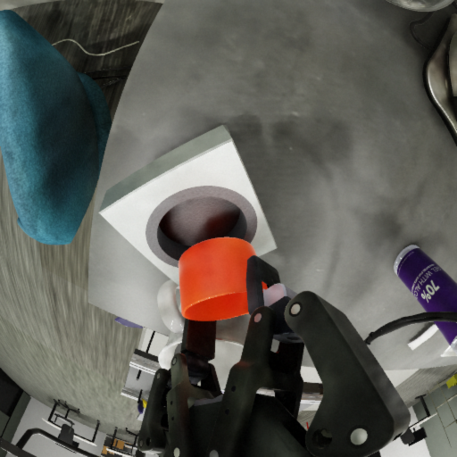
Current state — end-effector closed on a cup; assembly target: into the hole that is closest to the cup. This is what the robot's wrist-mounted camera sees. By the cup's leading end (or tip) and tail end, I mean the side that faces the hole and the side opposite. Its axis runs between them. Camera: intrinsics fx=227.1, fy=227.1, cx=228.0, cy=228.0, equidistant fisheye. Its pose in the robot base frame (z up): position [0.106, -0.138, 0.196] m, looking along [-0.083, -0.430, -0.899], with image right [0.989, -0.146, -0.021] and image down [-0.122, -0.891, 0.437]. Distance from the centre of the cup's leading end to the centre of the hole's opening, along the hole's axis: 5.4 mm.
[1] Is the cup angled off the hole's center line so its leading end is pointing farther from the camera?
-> No
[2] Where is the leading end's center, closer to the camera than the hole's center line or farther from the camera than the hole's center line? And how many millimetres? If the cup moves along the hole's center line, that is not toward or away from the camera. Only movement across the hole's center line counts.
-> 18 mm farther
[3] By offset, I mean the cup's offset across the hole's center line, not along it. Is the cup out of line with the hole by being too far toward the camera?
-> No
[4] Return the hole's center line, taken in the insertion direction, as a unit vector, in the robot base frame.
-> [-0.19, 0.32, -0.93]
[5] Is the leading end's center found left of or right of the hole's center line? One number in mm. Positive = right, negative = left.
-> 5
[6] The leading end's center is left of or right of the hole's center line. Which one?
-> Right
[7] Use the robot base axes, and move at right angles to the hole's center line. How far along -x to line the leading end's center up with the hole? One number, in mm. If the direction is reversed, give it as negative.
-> 4
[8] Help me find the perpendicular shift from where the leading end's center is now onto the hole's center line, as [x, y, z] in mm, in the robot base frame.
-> [-4.1, 17.2, 6.8]
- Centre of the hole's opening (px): (202, 234)
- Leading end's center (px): (216, 257)
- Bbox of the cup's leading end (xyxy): [179, 235, 252, 274]
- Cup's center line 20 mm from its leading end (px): (222, 285)
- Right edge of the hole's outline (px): (247, 224)
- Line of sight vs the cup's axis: 61 degrees
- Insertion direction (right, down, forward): [-0.22, -0.67, 0.71]
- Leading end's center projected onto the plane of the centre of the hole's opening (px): (215, 251)
